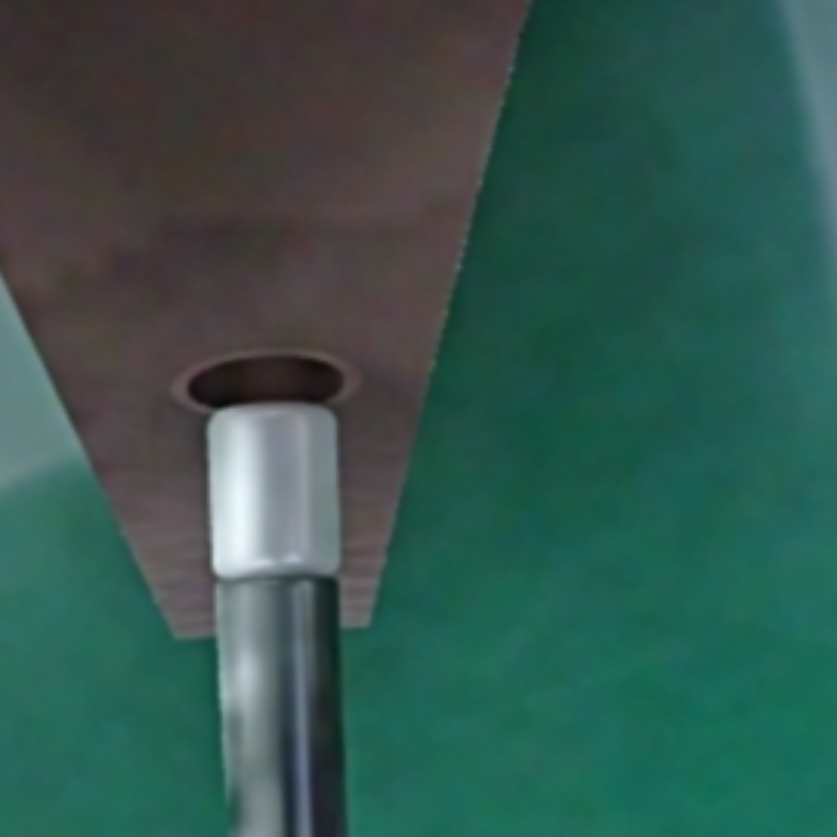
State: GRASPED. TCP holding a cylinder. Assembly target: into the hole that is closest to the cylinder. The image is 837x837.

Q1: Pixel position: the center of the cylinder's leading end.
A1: (271, 409)

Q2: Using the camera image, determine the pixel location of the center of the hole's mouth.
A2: (266, 385)

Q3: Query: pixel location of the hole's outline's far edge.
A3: (267, 412)

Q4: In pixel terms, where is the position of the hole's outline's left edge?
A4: (186, 391)

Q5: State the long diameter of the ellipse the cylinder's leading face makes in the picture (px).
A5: 126

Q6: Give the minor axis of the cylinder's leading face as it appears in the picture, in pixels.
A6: 20

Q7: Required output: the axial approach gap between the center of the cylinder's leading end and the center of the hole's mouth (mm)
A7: 3

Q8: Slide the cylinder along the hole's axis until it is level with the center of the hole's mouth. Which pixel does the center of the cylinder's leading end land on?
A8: (269, 367)

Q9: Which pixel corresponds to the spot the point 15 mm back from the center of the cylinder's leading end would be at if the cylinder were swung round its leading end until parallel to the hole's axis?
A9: (284, 657)

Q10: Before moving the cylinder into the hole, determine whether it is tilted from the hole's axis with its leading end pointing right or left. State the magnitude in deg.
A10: 0.8° right

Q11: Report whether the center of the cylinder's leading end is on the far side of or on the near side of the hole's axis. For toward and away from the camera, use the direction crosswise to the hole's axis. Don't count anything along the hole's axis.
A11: near side

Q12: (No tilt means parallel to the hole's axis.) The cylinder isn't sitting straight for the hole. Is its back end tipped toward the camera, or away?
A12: Away

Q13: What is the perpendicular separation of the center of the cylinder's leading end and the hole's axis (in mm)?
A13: 3
